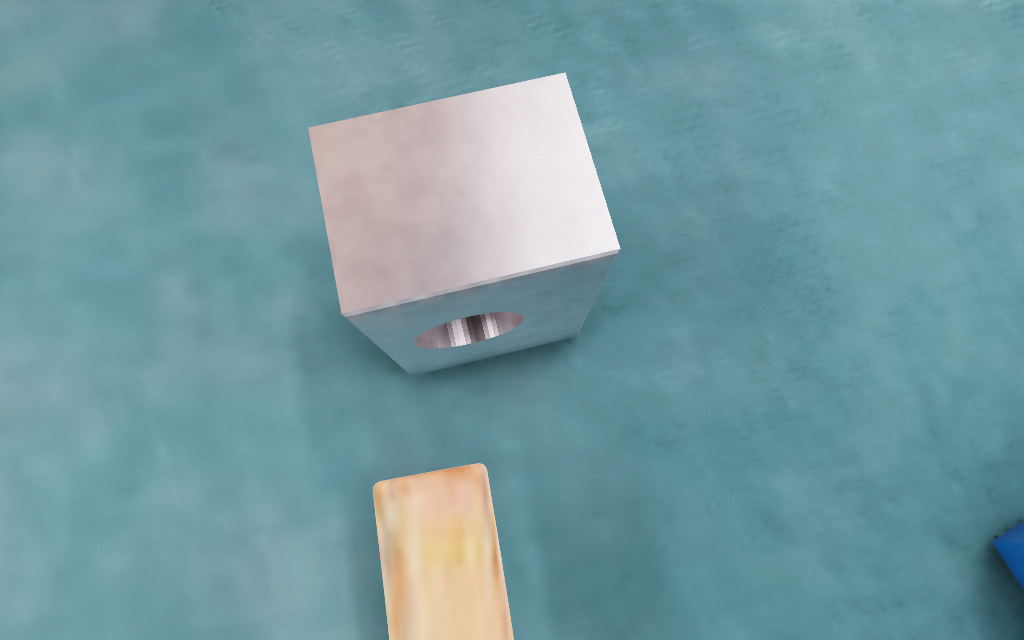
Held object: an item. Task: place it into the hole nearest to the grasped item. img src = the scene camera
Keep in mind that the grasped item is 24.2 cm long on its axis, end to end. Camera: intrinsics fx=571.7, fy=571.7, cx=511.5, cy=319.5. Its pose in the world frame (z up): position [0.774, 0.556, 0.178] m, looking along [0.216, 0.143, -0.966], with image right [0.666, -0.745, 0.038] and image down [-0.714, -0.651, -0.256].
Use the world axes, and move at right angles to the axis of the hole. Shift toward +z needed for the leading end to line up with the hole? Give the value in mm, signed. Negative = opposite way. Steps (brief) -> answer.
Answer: Move to the right ≈ 16.5 mm, along [0.82, -0.56, -0.04]
Move away from the viewer ≈ 1.3 mm, along [-0.03, 0.02, -1.00]
z: 16.5 × -0.04 + 1.3 × -1.0 = -2.0 mm
So: -2.0
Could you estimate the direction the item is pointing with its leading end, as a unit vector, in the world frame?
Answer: [0.62, 0.79, 0.02]
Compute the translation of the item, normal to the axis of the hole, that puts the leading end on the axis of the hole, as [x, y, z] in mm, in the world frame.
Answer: [13.6, -9.3, -2.0]
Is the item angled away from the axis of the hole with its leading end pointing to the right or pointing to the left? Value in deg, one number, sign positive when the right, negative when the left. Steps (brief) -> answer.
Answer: Leading end at (429, 472)
30 mm back along its center line: (449, 611)
If it were straight, that would be at (457, 610)
The difference has a component of 9.1 px to the left
At about 4.68 px/mm, that's 9.1 / 4.68 = 1.9 mm
Its tail end leans asin(1.9 / 30) = 4° that way, so its leading end points to the right
So: +4
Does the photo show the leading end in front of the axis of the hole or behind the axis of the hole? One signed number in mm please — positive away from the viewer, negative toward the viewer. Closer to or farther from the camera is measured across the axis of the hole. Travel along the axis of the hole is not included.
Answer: -1.3
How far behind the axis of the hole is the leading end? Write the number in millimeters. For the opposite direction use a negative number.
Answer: -1.3
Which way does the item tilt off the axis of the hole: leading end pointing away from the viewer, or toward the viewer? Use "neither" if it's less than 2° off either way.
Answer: neither
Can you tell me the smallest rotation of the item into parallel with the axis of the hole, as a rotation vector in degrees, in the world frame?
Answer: [-1, 1, 4]
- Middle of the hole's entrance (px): (470, 331)
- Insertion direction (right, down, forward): [-0.24, -0.94, 0.24]
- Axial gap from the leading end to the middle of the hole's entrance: 30.8 mm
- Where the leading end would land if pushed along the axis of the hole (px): (403, 344)
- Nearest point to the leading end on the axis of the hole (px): (498, 454)
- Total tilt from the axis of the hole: 4°
